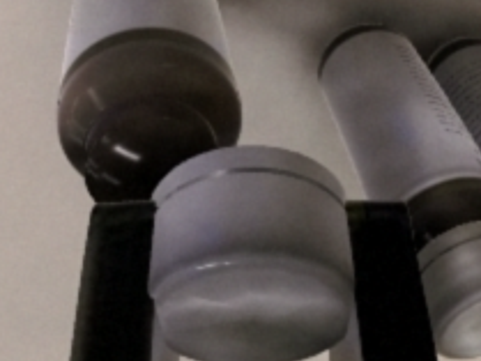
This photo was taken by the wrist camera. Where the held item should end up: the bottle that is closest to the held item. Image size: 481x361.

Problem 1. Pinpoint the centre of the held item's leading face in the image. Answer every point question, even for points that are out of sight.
[248, 214]
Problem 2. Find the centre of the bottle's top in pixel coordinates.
[152, 176]
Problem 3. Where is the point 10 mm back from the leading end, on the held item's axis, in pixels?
[251, 292]
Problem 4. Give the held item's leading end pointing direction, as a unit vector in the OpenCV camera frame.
[-0.01, -0.80, 0.60]
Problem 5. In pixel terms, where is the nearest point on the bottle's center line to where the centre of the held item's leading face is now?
[155, 230]
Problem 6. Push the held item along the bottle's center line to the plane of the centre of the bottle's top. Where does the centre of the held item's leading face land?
[238, 162]
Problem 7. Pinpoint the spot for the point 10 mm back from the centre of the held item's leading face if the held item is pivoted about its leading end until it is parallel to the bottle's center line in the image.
[263, 288]
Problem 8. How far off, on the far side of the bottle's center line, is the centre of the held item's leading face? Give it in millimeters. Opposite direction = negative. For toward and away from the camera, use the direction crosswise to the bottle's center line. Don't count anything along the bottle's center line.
0
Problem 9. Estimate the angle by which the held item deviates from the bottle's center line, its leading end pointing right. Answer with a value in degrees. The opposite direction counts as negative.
7
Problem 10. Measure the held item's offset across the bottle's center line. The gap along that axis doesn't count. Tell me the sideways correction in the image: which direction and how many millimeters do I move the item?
Left, 10 mm
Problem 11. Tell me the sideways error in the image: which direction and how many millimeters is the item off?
Right, 10 mm
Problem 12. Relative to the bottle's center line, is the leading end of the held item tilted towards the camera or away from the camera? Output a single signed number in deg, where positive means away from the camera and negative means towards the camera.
-3
